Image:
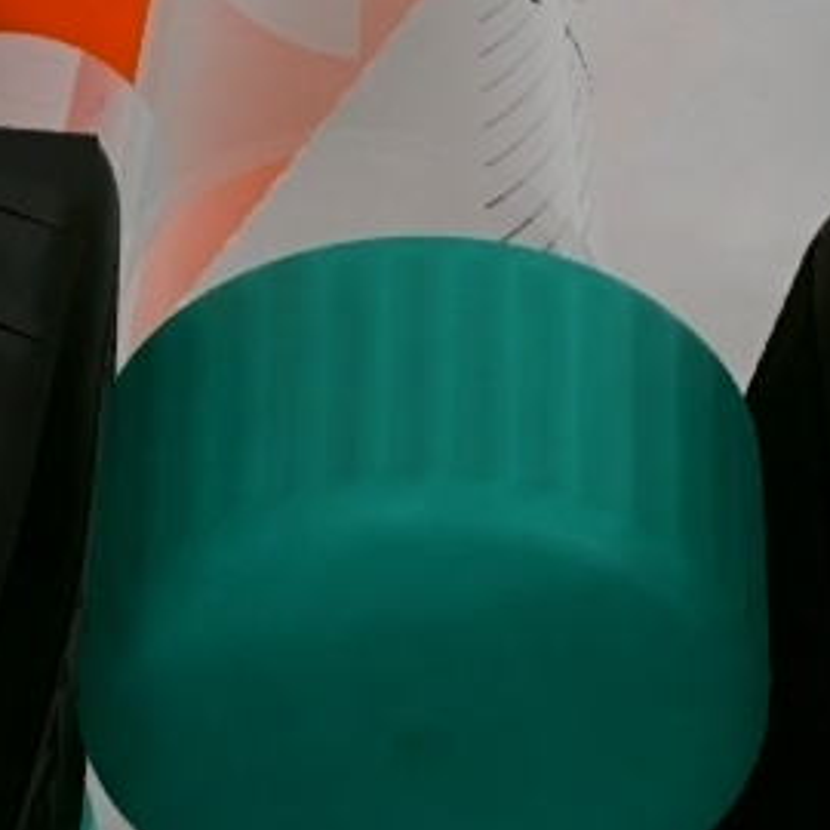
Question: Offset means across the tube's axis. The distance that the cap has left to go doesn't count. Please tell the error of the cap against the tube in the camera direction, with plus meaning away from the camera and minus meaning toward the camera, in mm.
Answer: +2.9 mm

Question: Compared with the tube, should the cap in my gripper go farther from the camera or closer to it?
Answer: It should go closer to the camera.

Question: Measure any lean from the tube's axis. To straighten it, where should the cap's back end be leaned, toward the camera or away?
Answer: It should be leaned toward the camera.

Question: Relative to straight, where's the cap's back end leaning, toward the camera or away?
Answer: It's leaning away from the camera.

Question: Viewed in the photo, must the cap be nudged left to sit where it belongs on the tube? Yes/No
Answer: Yes
